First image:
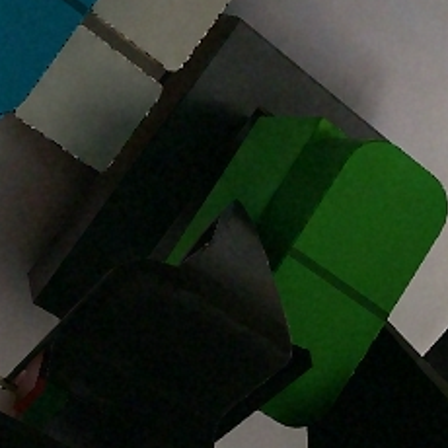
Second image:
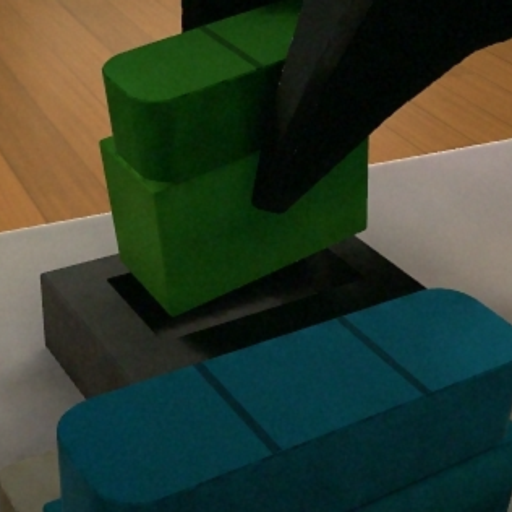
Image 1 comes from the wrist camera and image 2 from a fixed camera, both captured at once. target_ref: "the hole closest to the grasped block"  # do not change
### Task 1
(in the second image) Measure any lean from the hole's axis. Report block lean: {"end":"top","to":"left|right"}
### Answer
{"end":"top","to":"left"}
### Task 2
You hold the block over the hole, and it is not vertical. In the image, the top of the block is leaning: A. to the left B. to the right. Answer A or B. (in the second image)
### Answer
A
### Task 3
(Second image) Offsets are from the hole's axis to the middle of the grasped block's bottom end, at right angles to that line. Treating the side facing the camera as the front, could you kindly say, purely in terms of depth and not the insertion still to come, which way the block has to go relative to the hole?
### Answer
Toward the back
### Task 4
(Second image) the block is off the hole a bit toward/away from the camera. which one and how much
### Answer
toward, 2.0 mm
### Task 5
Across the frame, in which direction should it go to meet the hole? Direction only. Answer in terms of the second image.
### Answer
left
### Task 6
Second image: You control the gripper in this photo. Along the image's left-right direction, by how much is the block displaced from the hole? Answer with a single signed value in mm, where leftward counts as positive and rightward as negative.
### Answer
-1.4 mm
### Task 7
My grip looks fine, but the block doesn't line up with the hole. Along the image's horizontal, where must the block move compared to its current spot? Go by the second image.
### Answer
To the left of it.
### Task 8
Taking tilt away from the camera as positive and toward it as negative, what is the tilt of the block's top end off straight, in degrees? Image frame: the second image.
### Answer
-7°
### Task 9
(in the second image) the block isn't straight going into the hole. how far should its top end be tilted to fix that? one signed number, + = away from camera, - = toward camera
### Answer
+7°
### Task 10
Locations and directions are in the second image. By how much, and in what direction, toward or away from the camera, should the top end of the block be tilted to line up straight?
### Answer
7° away from the camera
